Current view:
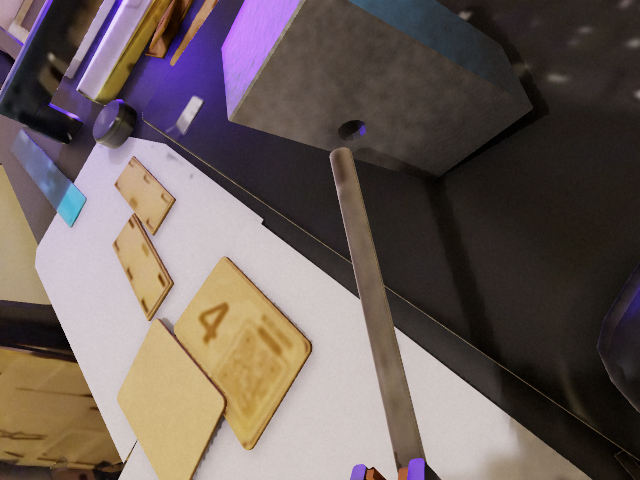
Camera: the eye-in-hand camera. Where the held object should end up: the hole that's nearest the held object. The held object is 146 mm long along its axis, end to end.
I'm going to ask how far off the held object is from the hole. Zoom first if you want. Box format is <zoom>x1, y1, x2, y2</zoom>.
<zoom>270, 90, 430, 250</zoom>
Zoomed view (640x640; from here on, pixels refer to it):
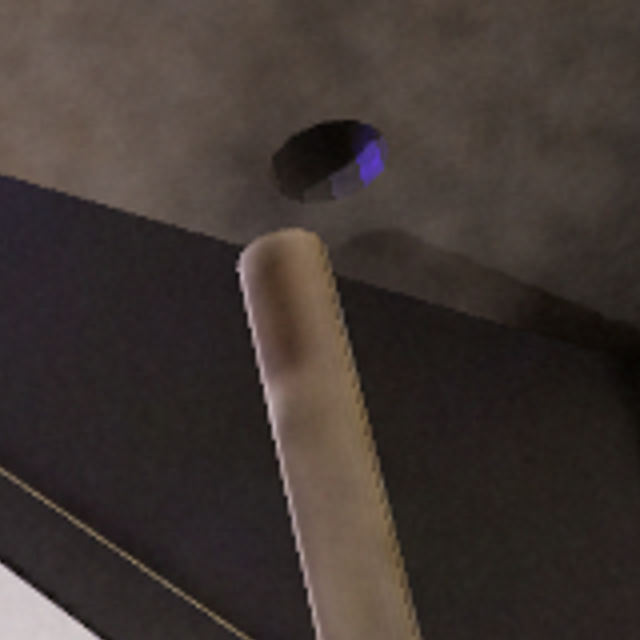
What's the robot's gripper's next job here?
Move the held object 6 mm right and 5 mm closer to the camera. Then slide it straight in.
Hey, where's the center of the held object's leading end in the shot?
(281, 257)
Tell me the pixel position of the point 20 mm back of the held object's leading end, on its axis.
(326, 450)
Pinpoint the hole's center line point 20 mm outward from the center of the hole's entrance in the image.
(377, 351)
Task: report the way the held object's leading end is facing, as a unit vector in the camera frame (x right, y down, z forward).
[-0.17, -0.90, 0.41]
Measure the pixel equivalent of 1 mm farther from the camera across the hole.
7.4
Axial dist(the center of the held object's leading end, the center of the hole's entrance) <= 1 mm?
No
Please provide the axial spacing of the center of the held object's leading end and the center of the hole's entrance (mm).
5
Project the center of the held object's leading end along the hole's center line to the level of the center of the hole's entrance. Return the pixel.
(271, 213)
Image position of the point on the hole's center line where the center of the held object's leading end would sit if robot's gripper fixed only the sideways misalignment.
(340, 207)
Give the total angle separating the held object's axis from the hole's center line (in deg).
1
